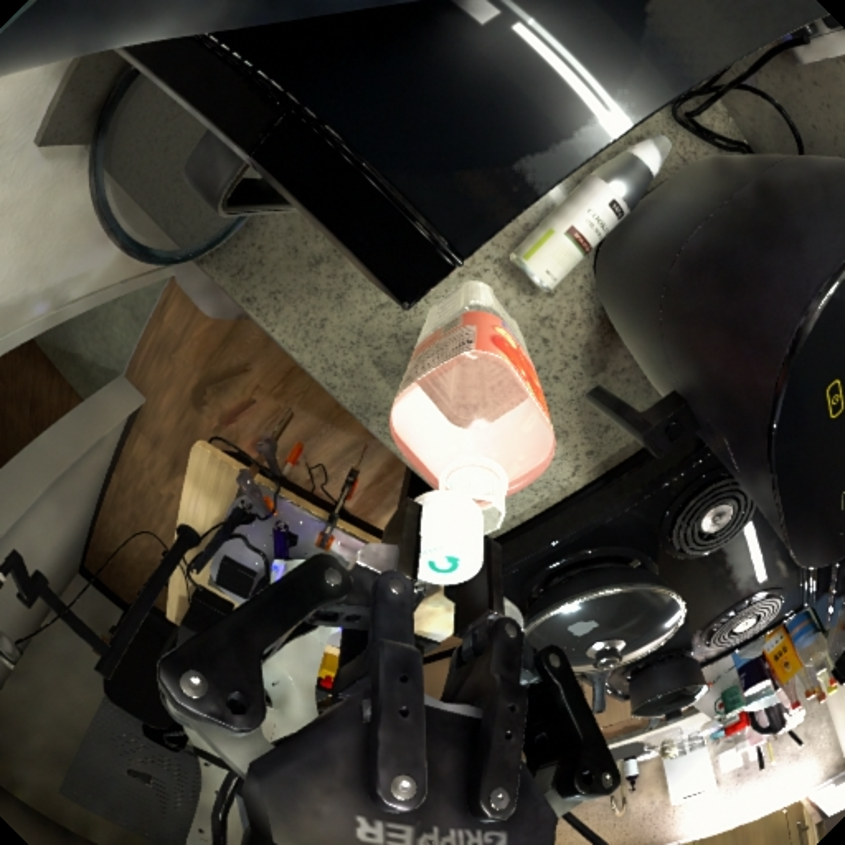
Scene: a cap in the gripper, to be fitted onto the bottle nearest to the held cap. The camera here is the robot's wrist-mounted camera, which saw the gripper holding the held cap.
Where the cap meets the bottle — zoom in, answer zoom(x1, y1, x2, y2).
zoom(370, 400, 600, 630)
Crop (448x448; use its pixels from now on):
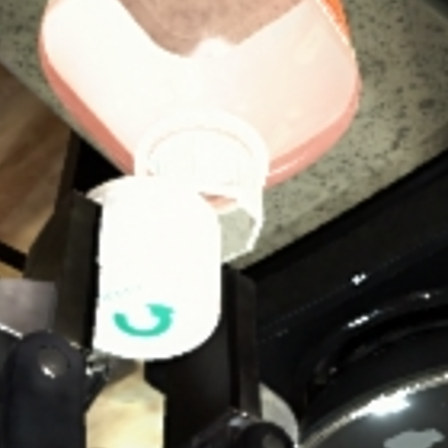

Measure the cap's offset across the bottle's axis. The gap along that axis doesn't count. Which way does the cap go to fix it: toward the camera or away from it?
Away from the camera, 3.6 mm.

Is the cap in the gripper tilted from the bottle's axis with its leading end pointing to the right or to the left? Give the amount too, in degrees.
0°

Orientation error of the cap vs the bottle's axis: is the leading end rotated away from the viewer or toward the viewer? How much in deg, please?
1° away

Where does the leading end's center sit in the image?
(146, 231)

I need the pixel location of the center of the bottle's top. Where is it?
(206, 227)

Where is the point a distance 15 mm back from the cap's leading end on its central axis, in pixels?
(141, 283)

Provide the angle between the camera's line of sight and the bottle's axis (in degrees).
43

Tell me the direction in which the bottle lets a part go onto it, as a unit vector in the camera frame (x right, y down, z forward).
[0.11, -0.50, 0.86]

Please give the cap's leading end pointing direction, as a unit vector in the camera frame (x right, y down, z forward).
[0.10, -0.49, 0.87]

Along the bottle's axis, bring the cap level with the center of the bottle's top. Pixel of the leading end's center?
(147, 213)
